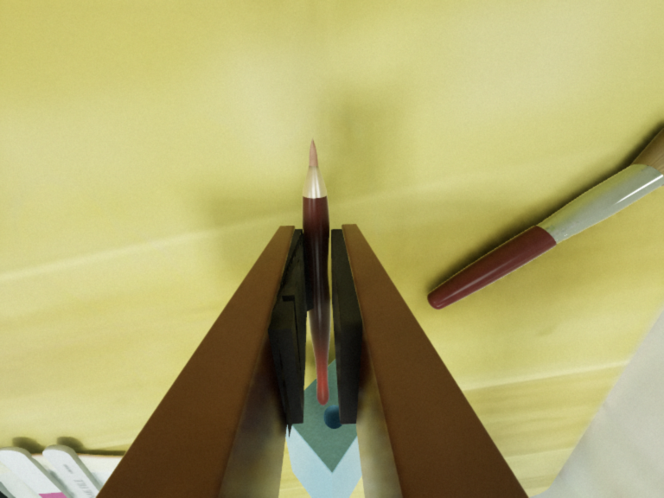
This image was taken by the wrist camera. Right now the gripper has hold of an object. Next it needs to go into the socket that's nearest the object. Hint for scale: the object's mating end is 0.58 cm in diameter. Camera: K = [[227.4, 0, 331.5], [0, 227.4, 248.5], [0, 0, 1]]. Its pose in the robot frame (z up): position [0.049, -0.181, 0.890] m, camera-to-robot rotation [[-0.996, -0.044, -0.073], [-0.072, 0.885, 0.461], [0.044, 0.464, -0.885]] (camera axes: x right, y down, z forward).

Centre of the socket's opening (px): (334, 416)
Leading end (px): (323, 405)
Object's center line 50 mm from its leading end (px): (320, 327)
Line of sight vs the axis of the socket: 26 degrees
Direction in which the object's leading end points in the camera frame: [0.01, 0.88, 0.48]
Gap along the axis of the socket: 2.2 mm
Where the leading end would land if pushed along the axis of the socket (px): (323, 407)
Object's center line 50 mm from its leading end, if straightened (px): (320, 325)

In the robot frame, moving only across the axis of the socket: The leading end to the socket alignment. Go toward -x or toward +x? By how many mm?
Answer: -x, 4.8 mm

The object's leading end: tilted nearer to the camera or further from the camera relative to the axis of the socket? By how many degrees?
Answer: Further, 1 degree

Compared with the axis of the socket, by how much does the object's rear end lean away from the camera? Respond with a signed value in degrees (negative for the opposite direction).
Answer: -1

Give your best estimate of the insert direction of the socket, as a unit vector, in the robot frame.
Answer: [-0.08, 1.00, 0.00]

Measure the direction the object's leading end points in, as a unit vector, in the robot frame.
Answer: [-0.08, 1.00, -0.01]

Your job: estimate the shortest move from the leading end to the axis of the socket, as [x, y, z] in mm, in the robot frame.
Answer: [-4.8, -0.4, 3.8]

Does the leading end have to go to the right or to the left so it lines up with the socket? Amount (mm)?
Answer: Right, 4.8 mm

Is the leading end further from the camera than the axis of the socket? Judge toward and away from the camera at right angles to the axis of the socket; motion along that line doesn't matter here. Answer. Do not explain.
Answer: Yes

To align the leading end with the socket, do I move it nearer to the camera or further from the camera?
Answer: Nearer
